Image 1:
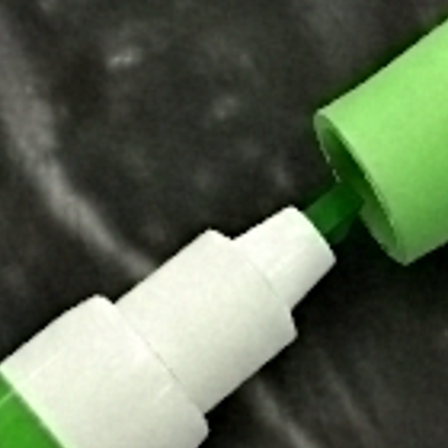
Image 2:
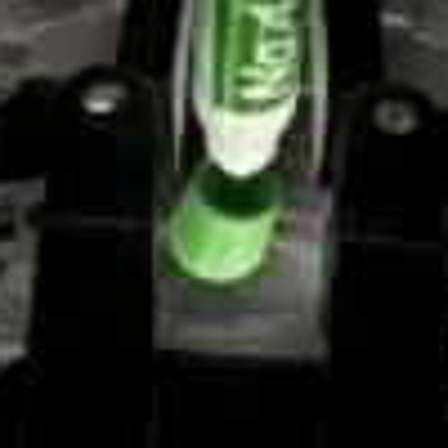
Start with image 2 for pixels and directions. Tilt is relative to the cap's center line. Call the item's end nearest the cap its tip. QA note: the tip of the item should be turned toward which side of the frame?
Left

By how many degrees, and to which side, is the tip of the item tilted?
8.5° to the right
